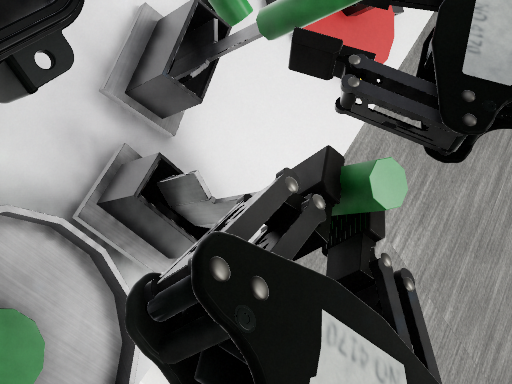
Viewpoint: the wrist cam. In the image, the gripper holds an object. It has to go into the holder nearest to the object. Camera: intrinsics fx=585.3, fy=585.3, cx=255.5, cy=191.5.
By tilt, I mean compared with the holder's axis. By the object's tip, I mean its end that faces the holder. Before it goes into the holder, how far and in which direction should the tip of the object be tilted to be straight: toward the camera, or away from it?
9° toward the camera
